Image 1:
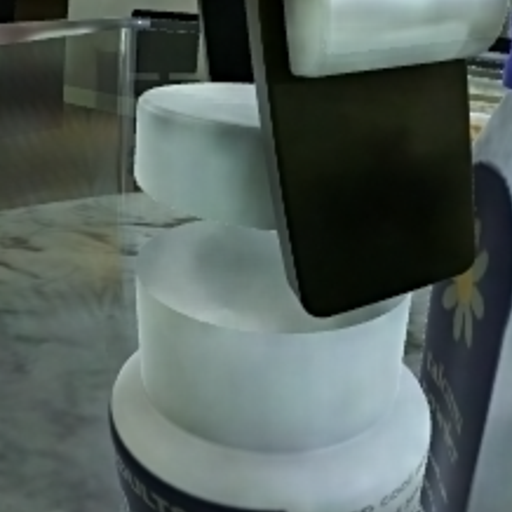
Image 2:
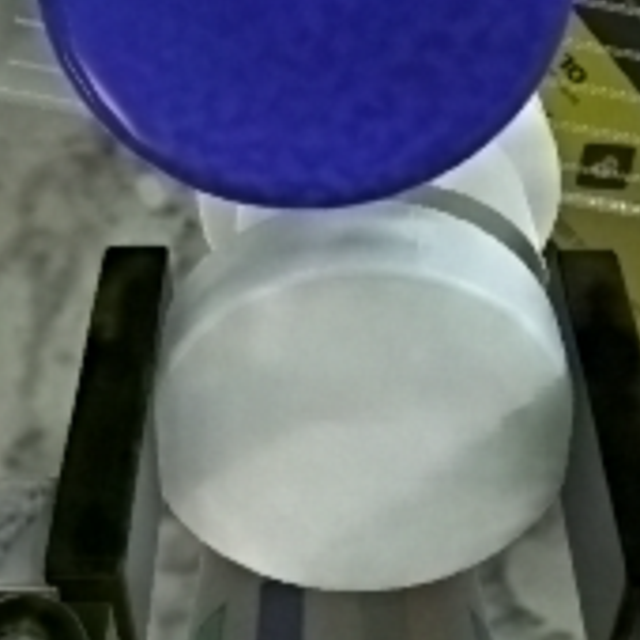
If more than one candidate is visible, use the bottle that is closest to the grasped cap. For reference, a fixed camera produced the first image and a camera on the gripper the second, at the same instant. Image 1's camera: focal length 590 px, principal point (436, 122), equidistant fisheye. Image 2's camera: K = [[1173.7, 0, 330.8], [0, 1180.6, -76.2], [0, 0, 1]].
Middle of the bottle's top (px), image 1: (274, 262)
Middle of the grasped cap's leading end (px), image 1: (291, 179)
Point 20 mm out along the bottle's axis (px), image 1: (282, 127)
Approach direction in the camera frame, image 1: [-0.13, 0.98, 0.15]
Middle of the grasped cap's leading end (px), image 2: (358, 364)
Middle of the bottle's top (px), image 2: (390, 317)
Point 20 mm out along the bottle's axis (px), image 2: (403, 446)
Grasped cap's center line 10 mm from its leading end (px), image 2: (362, 433)
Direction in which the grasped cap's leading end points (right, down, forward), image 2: [-0.01, -0.40, 0.92]
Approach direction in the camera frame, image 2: [-0.03, -0.40, 0.92]
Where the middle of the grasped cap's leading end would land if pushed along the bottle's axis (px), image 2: (354, 297)
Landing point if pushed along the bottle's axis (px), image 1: (287, 249)

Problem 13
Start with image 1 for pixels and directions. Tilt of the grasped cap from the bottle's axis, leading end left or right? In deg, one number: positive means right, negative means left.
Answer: 0

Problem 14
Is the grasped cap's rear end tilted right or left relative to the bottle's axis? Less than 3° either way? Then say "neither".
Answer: neither

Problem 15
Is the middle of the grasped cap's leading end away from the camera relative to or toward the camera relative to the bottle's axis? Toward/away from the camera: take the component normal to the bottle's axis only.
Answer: Away

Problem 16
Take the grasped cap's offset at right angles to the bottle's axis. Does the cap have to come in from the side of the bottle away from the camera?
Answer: Yes
